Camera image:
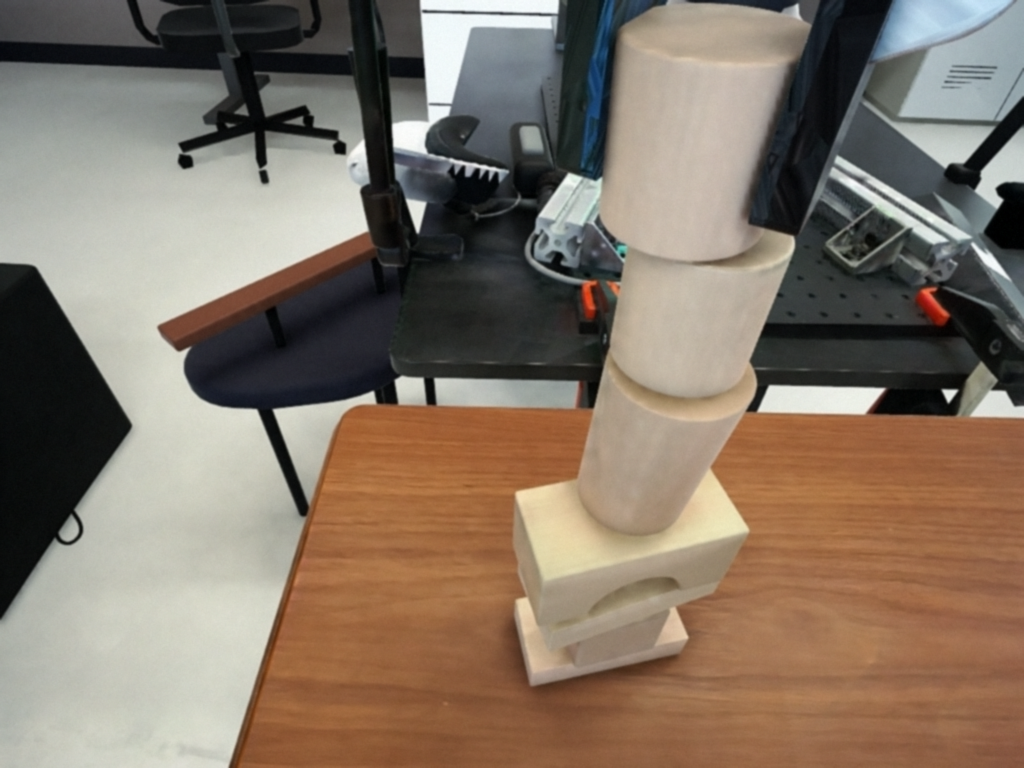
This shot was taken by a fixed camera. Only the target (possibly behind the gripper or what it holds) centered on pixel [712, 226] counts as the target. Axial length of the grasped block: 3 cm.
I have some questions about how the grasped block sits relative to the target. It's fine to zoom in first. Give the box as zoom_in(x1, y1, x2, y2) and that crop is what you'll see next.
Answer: zoom_in(450, 0, 850, 400)
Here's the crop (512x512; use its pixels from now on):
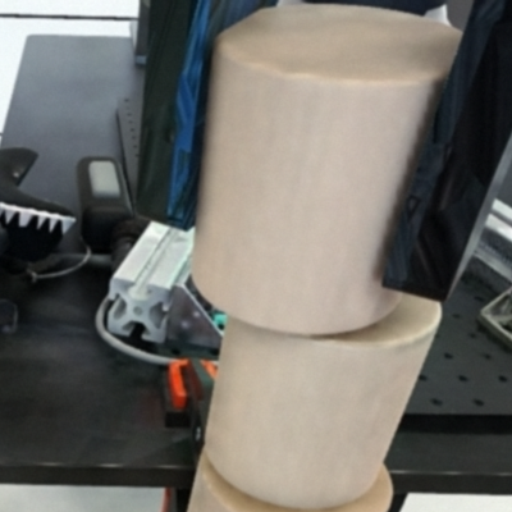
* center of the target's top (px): [335, 289]
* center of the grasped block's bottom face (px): [293, 277]
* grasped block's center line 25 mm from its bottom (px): [337, 83]
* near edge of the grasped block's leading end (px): [276, 333]
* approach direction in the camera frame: [-0.02, 0.73, 0.69]
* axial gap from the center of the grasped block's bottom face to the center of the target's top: 1 mm
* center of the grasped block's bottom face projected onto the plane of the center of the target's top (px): [291, 287]
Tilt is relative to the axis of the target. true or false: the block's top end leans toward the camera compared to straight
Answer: true
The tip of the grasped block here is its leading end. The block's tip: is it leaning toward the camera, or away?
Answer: away
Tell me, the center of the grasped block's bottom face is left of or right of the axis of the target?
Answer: left
